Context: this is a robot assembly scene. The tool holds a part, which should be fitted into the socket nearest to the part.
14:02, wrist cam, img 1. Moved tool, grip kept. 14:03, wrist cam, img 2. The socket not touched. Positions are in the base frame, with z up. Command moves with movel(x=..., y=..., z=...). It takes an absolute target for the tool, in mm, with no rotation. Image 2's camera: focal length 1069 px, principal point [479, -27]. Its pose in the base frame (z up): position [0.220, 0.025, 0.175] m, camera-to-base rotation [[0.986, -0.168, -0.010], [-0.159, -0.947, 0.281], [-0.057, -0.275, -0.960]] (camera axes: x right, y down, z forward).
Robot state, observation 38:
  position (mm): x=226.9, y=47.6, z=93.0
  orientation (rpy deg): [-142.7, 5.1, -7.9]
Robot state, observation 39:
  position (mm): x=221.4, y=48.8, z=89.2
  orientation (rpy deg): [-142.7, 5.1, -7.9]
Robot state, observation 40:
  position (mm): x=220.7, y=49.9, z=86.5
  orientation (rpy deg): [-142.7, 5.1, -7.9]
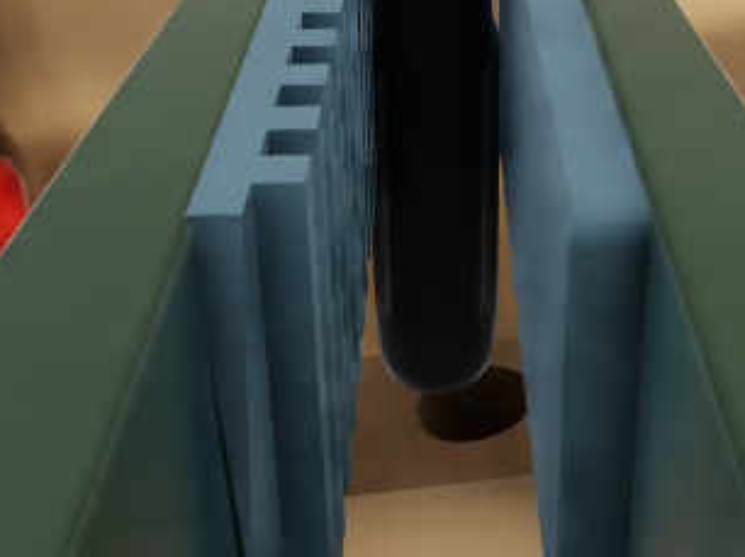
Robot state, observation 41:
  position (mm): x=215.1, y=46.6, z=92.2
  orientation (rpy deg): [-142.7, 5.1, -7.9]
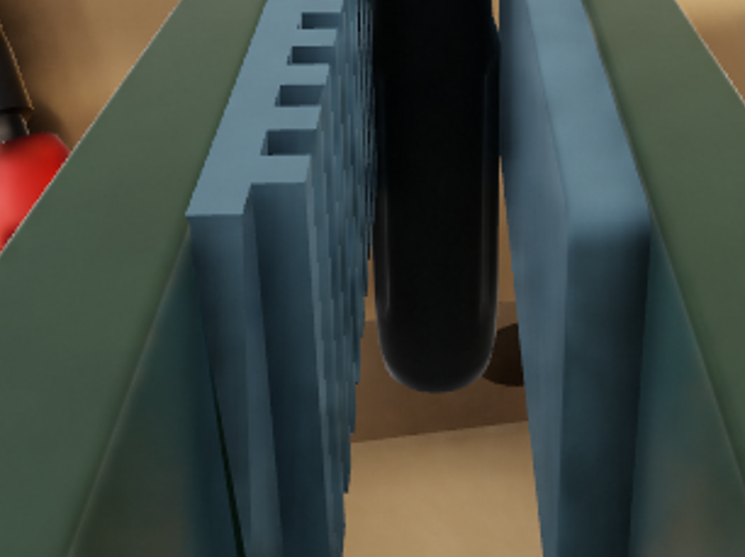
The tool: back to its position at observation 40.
movel(x=220.7, y=49.9, z=86.5)
